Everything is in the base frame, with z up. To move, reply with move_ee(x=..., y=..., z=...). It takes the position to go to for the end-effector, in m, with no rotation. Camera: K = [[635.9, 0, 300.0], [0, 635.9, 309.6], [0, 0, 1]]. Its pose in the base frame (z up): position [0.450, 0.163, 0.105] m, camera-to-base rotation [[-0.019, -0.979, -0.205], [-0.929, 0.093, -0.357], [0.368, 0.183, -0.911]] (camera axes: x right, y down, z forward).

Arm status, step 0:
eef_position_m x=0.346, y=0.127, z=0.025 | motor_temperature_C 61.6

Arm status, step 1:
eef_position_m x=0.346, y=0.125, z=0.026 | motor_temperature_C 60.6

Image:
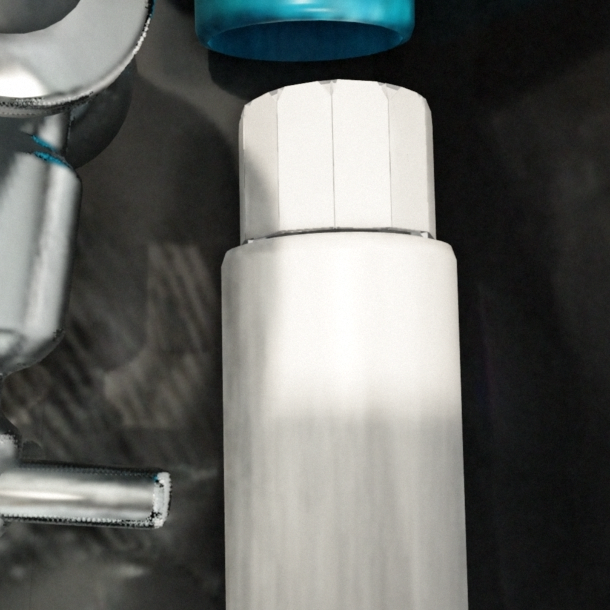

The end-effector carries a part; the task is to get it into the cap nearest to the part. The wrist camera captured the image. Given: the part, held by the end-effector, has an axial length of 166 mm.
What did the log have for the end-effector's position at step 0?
x=0.346, y=0.127, z=0.025
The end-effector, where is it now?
x=0.346, y=0.125, z=0.026
